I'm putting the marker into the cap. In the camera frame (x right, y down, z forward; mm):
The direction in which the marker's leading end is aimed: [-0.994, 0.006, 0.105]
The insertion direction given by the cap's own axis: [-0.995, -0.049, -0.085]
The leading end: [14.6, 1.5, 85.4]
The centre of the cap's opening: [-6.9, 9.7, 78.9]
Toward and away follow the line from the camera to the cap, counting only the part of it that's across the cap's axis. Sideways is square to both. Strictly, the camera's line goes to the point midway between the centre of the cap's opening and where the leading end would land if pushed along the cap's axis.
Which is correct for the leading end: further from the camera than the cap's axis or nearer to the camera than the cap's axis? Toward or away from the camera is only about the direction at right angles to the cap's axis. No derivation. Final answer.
further

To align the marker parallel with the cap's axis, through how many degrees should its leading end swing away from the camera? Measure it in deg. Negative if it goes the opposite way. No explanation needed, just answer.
-11

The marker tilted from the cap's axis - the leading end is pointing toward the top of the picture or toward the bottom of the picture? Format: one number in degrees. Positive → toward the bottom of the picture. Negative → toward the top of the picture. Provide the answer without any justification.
2

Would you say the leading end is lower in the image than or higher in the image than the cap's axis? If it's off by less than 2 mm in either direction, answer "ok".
higher
